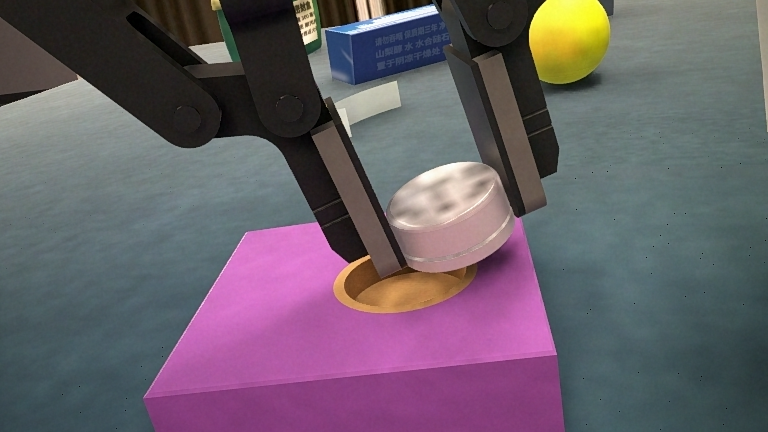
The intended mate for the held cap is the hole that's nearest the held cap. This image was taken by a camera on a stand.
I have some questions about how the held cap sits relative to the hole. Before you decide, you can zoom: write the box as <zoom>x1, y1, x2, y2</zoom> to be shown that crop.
<zoom>280, 82, 630, 432</zoom>
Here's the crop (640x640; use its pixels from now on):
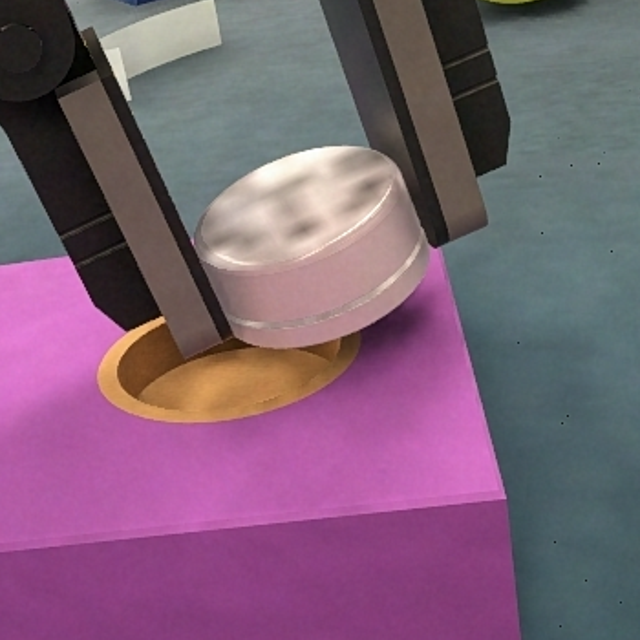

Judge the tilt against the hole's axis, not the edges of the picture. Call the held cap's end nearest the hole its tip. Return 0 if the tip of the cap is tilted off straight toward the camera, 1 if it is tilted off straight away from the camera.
1

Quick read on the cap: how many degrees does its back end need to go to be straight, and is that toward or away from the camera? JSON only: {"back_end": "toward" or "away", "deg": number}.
{"back_end": "away", "deg": 6.6}

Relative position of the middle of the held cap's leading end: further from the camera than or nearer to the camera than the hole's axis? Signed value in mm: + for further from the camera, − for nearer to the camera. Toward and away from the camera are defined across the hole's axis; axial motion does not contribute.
0

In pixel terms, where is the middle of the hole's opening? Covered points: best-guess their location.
x=228, y=351

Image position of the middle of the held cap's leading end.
x=323, y=279

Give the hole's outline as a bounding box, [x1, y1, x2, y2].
[117, 301, 340, 411]

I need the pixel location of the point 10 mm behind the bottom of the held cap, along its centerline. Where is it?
x=298, y=214

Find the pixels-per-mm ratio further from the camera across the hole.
3.5

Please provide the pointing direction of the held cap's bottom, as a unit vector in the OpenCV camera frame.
[0.36, 0.81, 0.46]

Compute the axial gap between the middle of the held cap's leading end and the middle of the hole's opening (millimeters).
8 mm

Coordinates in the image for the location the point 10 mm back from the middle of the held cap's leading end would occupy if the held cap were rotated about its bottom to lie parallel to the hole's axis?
x=312, y=207

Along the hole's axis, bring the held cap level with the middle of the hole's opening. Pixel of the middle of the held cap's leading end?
x=332, y=333
